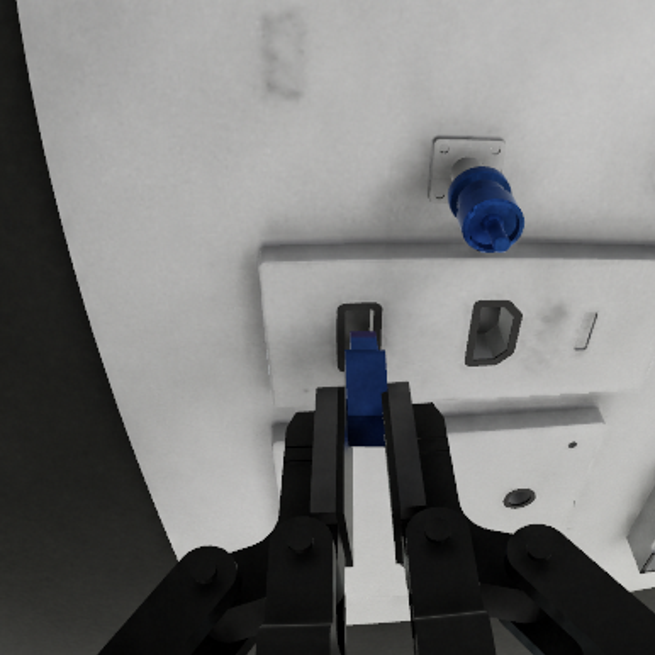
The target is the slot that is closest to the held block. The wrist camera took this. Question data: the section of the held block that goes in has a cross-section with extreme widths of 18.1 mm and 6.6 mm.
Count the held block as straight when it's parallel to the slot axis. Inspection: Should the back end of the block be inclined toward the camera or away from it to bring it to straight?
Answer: The back end should be inclined 6° away from the camera.
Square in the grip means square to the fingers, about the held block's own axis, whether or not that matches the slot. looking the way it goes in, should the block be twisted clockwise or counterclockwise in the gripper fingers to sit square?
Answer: counterclockwise
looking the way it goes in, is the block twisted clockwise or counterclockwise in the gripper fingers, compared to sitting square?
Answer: clockwise
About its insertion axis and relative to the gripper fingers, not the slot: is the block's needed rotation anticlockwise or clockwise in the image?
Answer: anticlockwise
